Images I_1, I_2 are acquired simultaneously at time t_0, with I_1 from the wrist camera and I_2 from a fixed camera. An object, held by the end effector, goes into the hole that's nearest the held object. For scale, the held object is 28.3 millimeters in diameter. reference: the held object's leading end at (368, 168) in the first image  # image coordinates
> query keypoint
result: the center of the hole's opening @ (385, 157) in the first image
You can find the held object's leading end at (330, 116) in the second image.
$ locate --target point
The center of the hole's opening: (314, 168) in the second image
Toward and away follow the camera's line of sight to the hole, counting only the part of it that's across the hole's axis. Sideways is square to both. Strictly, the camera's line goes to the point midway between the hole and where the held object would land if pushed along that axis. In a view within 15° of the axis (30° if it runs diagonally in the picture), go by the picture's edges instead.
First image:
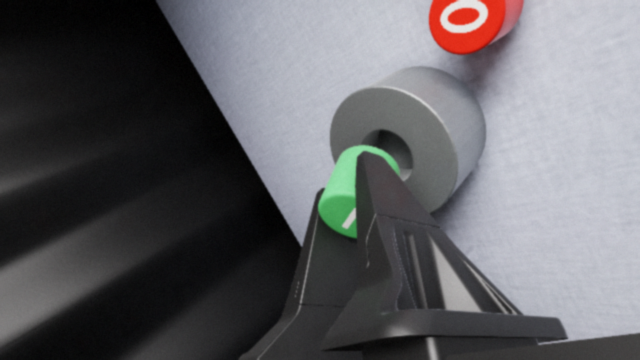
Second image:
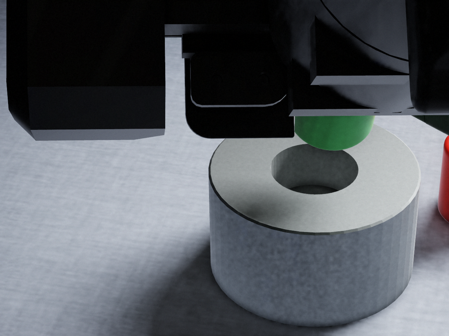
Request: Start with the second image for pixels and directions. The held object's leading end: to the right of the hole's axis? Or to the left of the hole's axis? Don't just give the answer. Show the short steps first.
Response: Leading end at (330, 116), hole at (314, 168)
Gap along the axis ≈ 20.2 mm
Pushed straight in, it lands at (328, 166)
Its miss has a component of 14.1 px right
Scale that way ≈ 2.99 px/mm
Offset = 14.1 / 2.99 = 4.7 mm
Answer: right
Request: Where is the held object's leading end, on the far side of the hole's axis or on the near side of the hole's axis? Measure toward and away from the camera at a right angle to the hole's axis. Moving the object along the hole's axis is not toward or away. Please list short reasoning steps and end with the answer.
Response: The second image: leading end at (330, 116), hole at (314, 168)
The first image: leading end at (368, 168), hole at (385, 157)
Let g be the gap along the axis, d the offset away from the second image's camera, and s the offset to the right in the second image
s ≈ 4.7 mm
In the second image it looks 17.3 mm out along the axis: 0.82 g + 0.58 d = 17.3
In the first image it looks -0.7 mm across the axis (down is positive): -0.99 d + 0.14 s = -0.7
Solving: g = 20.1 mm, d = 1.4 mm
Answer: far side
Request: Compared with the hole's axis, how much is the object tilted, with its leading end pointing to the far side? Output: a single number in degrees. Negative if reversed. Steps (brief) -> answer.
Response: If it were straight, the object would be seen about 57° from end-on
It's seen about 35° from end-on
Its rear end leans 57 - 35 = 22° to the near side, so its leading end points to the far side
Answer: 22
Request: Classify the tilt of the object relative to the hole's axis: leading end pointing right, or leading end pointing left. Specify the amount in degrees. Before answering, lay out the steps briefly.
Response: Leading end at (330, 116)
10 mm back along its center line: (333, 98)
If it were straight, that would be at (331, 90)
The difference has a component of 2.5 px right
At about 3.12 px/mm, that's 2.5 / 3.12 = 0.8 mm
Its rear end leans asin(0.8 / 10) = 5° that way, so its leading end points left
Answer: left, 5°
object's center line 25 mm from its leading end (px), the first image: (353, 210)
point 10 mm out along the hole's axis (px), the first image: (375, 165)
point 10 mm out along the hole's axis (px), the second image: (315, 143)
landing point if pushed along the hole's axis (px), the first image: (390, 151)
